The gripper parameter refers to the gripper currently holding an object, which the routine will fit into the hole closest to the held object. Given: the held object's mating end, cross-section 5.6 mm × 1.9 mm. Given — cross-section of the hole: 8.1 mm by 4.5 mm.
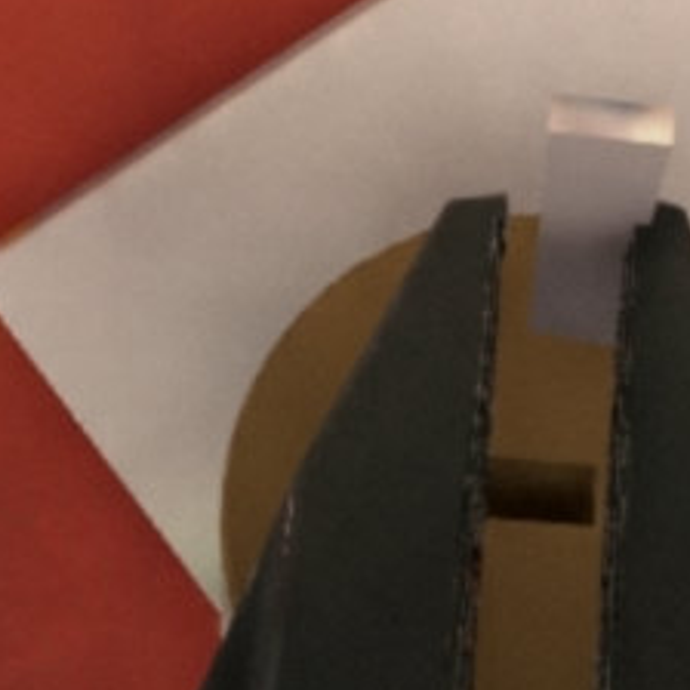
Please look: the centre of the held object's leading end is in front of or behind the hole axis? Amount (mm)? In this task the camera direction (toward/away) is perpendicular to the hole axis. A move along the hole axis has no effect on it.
4.1 mm in front

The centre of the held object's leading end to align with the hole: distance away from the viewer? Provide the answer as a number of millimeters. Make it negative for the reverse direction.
4.1

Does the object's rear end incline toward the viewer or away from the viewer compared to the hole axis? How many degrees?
9° toward

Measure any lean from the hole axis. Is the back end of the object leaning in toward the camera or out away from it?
toward

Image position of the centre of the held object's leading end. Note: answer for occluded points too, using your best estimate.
(577, 328)

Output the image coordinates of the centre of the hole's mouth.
(538, 491)

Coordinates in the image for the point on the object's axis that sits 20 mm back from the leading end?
(603, 204)

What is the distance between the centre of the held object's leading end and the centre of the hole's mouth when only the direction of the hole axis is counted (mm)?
32.4

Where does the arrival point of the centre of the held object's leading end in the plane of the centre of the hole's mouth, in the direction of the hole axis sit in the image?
(526, 547)

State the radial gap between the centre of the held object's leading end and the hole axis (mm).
4.1
